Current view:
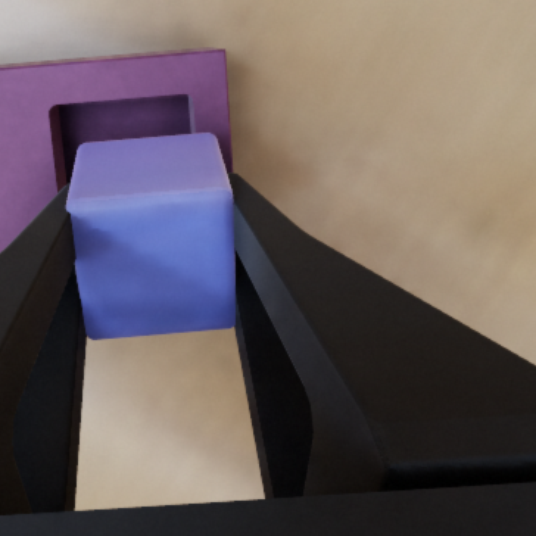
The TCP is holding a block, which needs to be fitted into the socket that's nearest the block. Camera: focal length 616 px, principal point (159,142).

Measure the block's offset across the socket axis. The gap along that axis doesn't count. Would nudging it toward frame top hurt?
No
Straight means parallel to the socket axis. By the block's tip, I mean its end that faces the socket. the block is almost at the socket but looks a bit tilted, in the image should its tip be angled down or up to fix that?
its tip should be angled down.
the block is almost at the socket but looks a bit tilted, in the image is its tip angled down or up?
its tip is angled up.
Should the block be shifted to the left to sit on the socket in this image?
Yes
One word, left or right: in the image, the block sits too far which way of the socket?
right
